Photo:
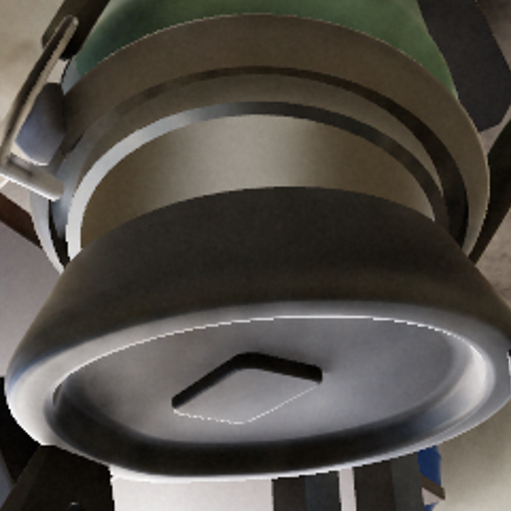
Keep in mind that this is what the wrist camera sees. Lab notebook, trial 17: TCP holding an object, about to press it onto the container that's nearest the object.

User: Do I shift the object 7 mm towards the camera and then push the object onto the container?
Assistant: No. Swing the object's rear end 3° left and 7° towards the camera, pivoting on its leading end. Then make that move, and push it straight on.
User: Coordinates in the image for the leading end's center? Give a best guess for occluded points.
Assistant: x=256, y=320
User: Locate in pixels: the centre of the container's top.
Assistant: x=258, y=259
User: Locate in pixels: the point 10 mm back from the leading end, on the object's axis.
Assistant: x=260, y=371
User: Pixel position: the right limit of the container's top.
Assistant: x=447, y=260
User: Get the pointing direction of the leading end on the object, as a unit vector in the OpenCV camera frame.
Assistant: [-0.11, -0.89, 0.43]
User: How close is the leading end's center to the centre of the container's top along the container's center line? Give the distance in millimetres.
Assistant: 8 mm
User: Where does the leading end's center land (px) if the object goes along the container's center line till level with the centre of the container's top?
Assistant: x=256, y=283
